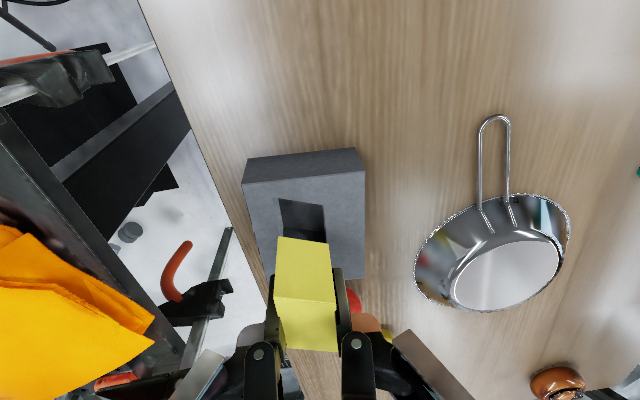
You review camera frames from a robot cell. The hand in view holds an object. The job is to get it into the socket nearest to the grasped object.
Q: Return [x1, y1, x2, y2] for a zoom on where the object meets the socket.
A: [170, 130, 390, 350]
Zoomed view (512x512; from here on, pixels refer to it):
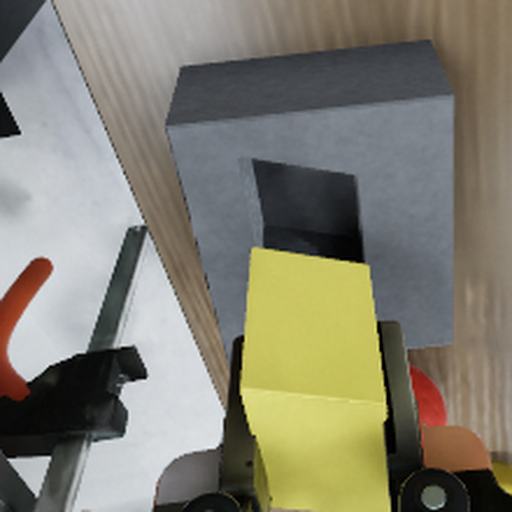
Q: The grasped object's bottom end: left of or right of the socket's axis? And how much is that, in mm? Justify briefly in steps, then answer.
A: Leading end at (319, 313), socket at (307, 229)
Gap along the axis ≈ 23.5 mm
Pushed straight in, it lands at (315, 251)
Its miss has a component of 6.8 px right
Scale that way ≈ 3.66 px/mm
Offset = 6.8 / 3.66 = 1.9 mm
Final answer: right, 1.9 mm
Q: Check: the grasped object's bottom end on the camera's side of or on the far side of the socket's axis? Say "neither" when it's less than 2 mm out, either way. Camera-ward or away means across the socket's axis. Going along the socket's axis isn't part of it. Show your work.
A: Leading end at (319, 313), socket at (307, 229)
Gap along the axis ≈ 23.5 mm
Pushed straight in, it lands at (315, 251)
Its miss has a component of 22.9 px away from the camera
Scale that way ≈ 2.81 px/mm
Offset = 22.9 / 2.81 = 8.1 mm
Final answer: far side
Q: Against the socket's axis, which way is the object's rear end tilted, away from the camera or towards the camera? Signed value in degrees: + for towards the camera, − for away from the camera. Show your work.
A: Leading end at (319, 313)
30 mm back along its center line: (323, 416)
If it were straight, that would be at (325, 417)
The difference has a component of 0.4 px towards the camera
At about 2.94 px/mm, that's 0.4 / 2.94 = 0.1 mm
Its rear end leans asin(0.1 / 30) = 0° that way
Final answer: 0
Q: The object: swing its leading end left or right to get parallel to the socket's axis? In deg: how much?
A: left, 1°
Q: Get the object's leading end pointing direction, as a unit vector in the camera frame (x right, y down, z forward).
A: [-0.06, -0.55, 0.83]
